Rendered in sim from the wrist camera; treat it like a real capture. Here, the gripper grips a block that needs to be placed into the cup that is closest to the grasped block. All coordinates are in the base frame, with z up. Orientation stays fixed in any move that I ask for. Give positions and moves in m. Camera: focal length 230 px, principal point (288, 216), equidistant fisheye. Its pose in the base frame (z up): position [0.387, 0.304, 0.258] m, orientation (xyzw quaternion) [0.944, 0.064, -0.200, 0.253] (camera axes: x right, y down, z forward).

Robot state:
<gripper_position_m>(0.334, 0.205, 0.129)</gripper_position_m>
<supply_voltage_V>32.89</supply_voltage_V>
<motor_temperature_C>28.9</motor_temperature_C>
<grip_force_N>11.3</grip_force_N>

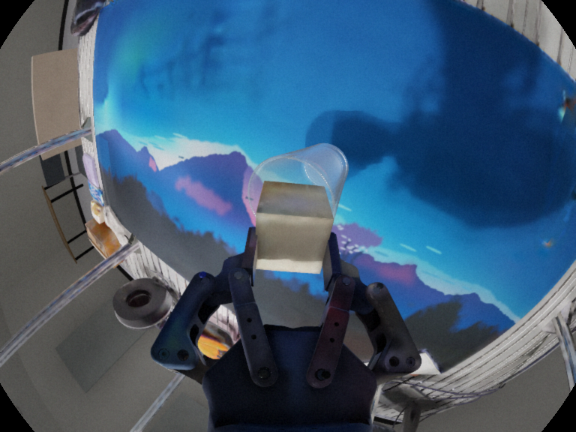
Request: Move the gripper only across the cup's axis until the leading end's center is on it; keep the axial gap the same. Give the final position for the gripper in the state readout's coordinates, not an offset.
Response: (0.325, 0.203, 0.129)

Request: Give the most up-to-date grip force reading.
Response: 11.3 N
